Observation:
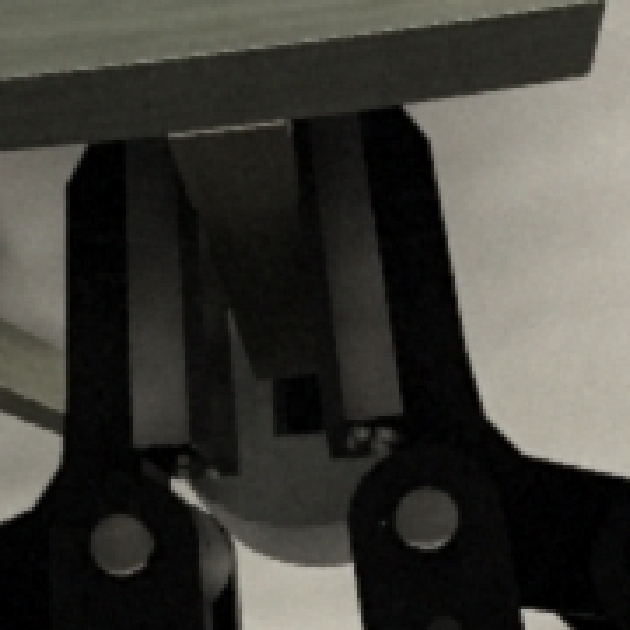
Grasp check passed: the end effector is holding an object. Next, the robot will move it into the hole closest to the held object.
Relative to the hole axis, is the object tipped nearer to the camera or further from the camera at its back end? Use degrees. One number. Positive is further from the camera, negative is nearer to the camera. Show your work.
Leading end at (287, 321)
50 mm back along its center line: (236, 113)
If it were straight, that would be at (220, 84)
The difference has a component of 31.0 px nearer to the camera
At about 8.11 px/mm, that's 31.0 / 8.11 = 3.8 mm
Its back end leans asin(3.8 / 50) = 4° that way, so its leading end points further from the camera
=> -4

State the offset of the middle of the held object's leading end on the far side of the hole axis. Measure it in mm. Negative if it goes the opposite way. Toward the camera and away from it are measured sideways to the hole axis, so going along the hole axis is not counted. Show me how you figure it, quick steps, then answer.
Leading end at (287, 321), hole at (307, 380)
Gap along the axis ≈ 22.2 mm
Pushed straight in, it lands at (305, 384)
Its miss has a component of 3.5 px nearer to the camera
Scale that way ≈ 5.85 px/mm
Offset = 3.5 / 5.85 = 0.6 mm
=> -0.6

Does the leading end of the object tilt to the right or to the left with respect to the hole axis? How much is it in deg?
1° left

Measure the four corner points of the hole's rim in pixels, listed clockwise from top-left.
(269, 332), (338, 325), (348, 429), (274, 436)

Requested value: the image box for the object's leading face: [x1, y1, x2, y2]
[247, 262, 330, 382]

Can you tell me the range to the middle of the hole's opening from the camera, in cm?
15.7 cm

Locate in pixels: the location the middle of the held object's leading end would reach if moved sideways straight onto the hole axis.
(289, 316)
